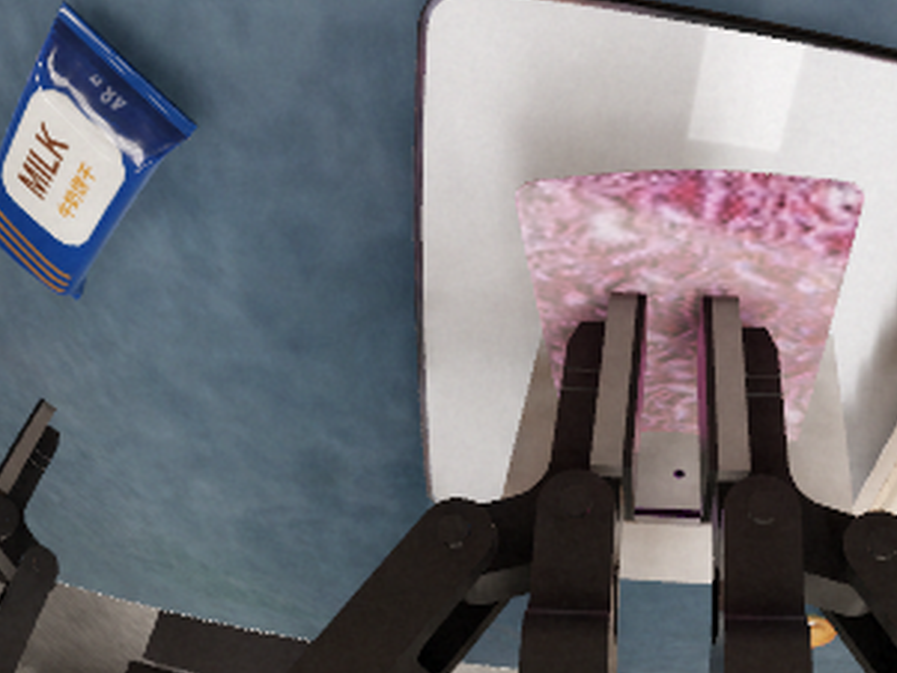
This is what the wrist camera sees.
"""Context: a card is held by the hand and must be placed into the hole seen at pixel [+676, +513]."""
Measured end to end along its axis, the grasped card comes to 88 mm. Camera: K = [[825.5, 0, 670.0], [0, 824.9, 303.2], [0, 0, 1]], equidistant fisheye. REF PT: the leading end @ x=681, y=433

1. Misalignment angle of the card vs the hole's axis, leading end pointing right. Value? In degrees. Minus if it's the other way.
-0.1
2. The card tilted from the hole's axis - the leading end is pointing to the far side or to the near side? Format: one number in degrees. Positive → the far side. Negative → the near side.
+13.4
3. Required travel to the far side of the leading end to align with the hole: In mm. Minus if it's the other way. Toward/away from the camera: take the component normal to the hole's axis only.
-8.8
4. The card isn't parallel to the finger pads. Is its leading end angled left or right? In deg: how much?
right, 1.0°
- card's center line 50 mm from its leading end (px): x=686, y=314
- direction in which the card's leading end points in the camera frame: [-0.01, 0.60, 0.80]
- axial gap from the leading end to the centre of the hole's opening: 21.1 mm
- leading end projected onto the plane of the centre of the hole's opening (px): x=679, y=486
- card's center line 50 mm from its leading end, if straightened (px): x=687, y=271
